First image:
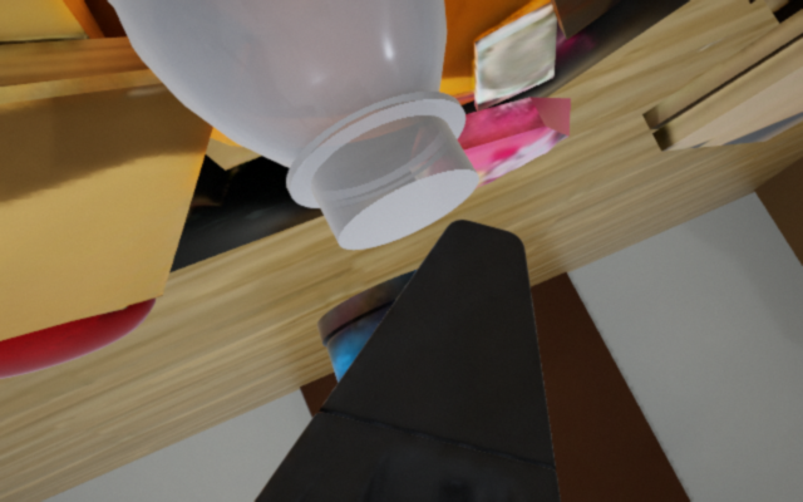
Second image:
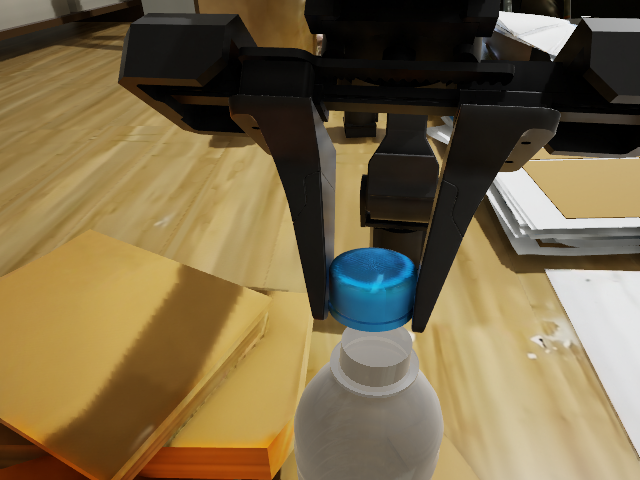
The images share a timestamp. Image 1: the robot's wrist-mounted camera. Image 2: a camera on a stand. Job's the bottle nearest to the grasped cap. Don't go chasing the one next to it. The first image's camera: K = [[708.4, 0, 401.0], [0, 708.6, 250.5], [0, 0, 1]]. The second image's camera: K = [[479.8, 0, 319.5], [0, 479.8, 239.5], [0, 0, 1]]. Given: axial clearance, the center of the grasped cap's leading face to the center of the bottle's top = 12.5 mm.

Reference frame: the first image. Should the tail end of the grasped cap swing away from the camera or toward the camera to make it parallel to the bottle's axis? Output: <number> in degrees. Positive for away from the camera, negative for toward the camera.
1.1

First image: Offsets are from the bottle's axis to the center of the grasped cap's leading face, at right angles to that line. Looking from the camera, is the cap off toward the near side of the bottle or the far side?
Far side

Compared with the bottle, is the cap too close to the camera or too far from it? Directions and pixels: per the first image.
Too far

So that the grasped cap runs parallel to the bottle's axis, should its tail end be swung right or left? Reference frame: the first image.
right

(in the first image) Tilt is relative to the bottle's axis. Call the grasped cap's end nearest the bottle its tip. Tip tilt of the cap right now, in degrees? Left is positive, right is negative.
-5.1°
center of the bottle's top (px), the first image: (409, 212)
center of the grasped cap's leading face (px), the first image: (409, 295)
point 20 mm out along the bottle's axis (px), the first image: (462, 319)
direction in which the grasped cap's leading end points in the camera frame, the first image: [-0.33, -0.90, 0.27]
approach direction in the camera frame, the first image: [-0.42, -0.87, 0.25]
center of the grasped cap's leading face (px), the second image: (371, 304)
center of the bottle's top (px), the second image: (376, 340)
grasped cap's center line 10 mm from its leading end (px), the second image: (372, 281)
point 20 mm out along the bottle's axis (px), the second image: (378, 298)
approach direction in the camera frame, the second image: [0.03, 0.84, 0.54]
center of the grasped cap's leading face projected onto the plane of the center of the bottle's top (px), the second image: (370, 329)
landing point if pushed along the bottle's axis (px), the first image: (378, 229)

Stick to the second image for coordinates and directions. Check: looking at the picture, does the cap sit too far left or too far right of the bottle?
Too far left

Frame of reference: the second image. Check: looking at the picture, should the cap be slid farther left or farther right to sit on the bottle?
Farther right
